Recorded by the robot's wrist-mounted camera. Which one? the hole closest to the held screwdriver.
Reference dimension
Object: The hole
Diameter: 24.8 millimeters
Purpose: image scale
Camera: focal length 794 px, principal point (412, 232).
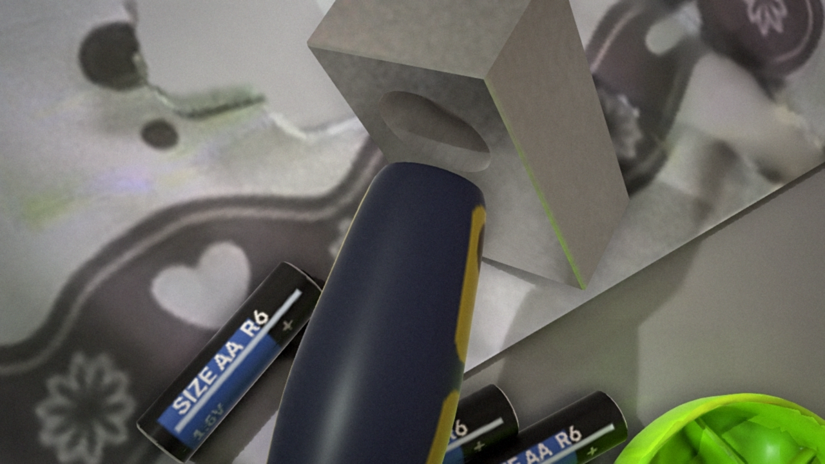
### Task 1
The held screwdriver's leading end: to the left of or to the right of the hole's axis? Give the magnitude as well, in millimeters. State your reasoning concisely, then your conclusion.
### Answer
Leading end at (434, 179), hole at (433, 133)
Gap along the axis ≈ 9.0 mm
Pushed straight in, it lands at (457, 141)
Its miss has a component of 24.1 px to the right
Scale that way ≈ 5.19 px/mm
Offset = 24.1 / 5.19 = 4.6 mm
Answer: 4.6 mm right
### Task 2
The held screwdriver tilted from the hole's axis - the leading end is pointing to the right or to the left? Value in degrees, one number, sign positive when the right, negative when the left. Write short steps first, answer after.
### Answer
Leading end at (434, 179)
50 mm back along its center line: (358, 443)
If it were straight, that would be at (294, 416)
The difference has a component of 68.7 px to the right
At about 5.89 px/mm, that's 68.7 / 5.89 = 11.7 mm
Its tail end leans asin(11.7 / 50) = 14° that way, so its leading end points to the left
Answer: -14
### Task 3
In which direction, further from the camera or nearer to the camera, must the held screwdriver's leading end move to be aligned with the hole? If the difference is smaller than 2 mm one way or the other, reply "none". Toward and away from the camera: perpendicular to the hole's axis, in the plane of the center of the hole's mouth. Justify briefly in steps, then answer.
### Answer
Leading end at (434, 179), hole at (433, 133)
Gap along the axis ≈ 9.0 mm
Pushed straight in, it lands at (457, 141)
Its miss has a component of 5.4 px nearer to the camera
Scale that way ≈ 2.15 px/mm
Offset = 5.4 / 2.15 = 2.5 mm
Answer: Further
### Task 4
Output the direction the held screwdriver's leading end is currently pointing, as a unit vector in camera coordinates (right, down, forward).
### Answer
[0.27, -0.92, 0.29]
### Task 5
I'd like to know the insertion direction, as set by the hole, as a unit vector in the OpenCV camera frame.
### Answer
[0.48, -0.82, 0.30]
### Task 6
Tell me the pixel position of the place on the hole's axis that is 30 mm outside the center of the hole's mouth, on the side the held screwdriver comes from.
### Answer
(355, 262)
